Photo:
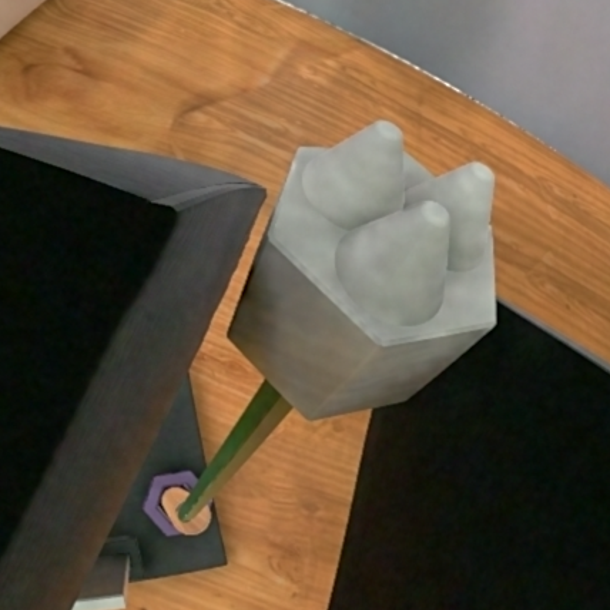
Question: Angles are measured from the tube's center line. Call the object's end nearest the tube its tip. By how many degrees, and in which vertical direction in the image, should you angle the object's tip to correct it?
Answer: 14° up

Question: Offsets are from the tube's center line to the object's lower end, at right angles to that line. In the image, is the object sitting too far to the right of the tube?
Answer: No

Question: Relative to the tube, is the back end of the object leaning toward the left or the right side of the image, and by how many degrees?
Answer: Toward the right side, 2 degrees

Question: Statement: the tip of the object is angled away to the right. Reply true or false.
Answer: false
